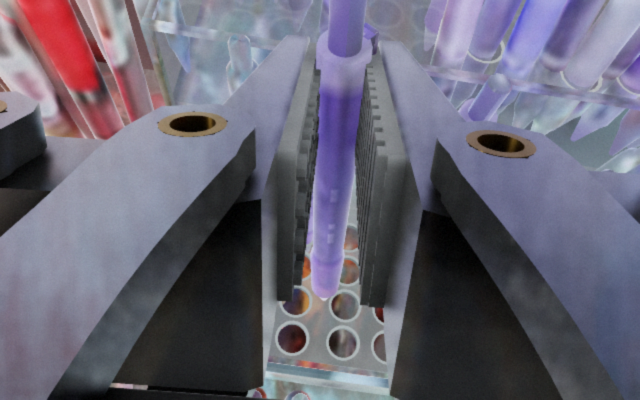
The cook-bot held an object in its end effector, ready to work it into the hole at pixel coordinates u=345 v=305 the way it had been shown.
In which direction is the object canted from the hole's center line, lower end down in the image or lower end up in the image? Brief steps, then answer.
Lower end at (323, 299)
50 mm back along its center line: (328, 246)
If it were straight, that would be at (340, 265)
The difference has a component of 19.1 px up in the image
At about 3.04 px/mm, that's 19.1 / 3.04 = 6.3 mm
Its rear end leans asin(6.3 / 50) = 7° that way, so its lower end points down in the image
=> down

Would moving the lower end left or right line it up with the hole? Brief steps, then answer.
Lower end at (323, 299), hole at (345, 305)
Gap along the axis ≈ 4.3 mm
Pushed straight in, it lands at (322, 301)
Its miss has a component of 22.3 px left
Scale that way ≈ 2.39 px/mm
Offset = 22.3 / 2.39 = 9.3 mm
=> right

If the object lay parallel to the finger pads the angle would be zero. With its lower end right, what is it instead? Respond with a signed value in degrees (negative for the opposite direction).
0

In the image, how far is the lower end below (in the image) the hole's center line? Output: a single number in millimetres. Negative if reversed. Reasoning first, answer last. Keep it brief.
Lower end at (323, 299), hole at (345, 305)
Gap along the axis ≈ 4.3 mm
Pushed straight in, it lands at (322, 301)
Its miss has a component of 3.8 px up in the image
Scale that way ≈ 2.41 px/mm
Offset = 3.8 / 2.41 = 1.6 mm
=> -1.6

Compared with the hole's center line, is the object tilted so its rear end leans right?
no

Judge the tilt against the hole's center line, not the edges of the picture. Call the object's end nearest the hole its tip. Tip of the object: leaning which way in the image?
Right
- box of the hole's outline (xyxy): [331, 291, 358, 319]
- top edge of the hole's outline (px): (344, 291)
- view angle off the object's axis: 19°
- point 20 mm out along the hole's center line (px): (352, 295)
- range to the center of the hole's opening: 21.0 cm
